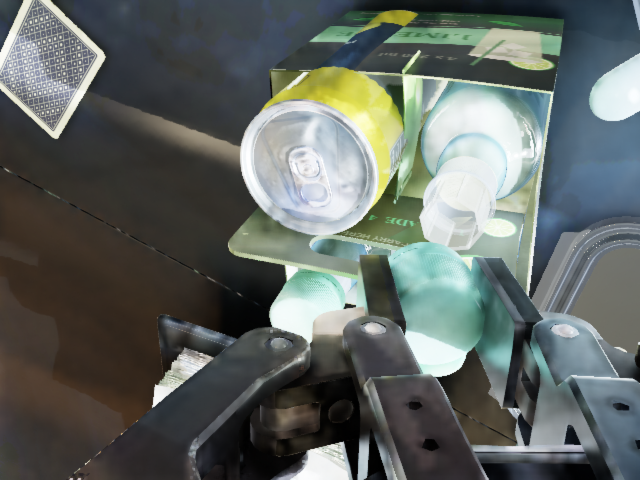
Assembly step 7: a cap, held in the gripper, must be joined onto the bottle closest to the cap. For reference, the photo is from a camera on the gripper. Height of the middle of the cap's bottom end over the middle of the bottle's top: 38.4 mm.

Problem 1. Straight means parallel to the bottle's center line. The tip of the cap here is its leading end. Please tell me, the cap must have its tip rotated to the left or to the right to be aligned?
To the right.
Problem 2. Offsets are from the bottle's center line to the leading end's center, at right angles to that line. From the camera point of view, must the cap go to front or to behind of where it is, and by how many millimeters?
To behind, 2 mm
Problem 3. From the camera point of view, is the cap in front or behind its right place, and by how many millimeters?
In front, 2 mm
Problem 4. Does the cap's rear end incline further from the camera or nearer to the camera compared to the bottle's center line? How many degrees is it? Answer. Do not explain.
nearer, 11.4 degrees
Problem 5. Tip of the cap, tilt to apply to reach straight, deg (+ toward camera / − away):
11.4°
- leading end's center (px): (422, 282)
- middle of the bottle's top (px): (451, 224)
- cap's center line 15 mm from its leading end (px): (431, 311)
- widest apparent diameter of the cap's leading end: 92 px
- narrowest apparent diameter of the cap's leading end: 79 px
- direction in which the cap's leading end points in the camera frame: [-0.01, -0.42, 0.91]
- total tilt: 21.5 degrees
